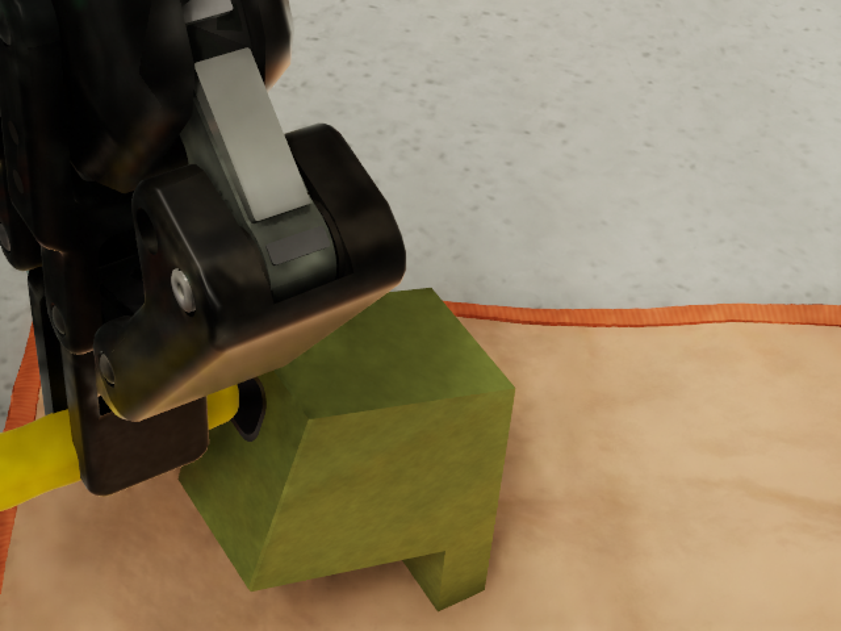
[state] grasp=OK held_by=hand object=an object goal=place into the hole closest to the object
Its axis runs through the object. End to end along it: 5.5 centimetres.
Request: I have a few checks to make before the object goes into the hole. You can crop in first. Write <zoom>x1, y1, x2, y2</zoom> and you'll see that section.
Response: <zoom>0, 220, 380, 600</zoom>
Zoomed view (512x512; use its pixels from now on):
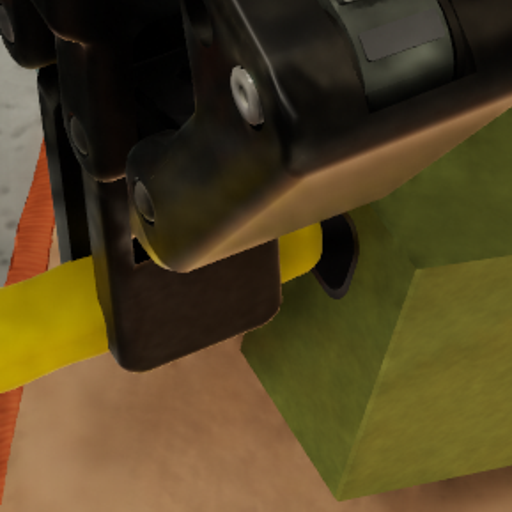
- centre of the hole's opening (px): (328, 240)
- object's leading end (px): (311, 220)
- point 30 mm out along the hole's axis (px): (122, 270)
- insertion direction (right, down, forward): [0.81, -0.10, 0.58]
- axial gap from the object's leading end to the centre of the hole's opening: 3.7 mm
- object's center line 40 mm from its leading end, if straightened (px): (26, 259)
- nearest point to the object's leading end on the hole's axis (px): (303, 244)
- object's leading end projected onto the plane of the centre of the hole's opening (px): (336, 217)
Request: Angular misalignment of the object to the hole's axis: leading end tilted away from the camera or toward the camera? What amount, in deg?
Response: toward, 11°
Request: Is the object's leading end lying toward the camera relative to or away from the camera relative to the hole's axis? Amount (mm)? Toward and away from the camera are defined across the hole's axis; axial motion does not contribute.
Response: toward, 2.9 mm
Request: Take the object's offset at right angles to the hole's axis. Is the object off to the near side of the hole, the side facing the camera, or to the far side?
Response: near
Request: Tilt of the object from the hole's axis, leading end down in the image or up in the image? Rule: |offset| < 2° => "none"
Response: up
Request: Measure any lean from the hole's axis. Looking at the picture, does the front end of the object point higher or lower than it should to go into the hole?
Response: higher
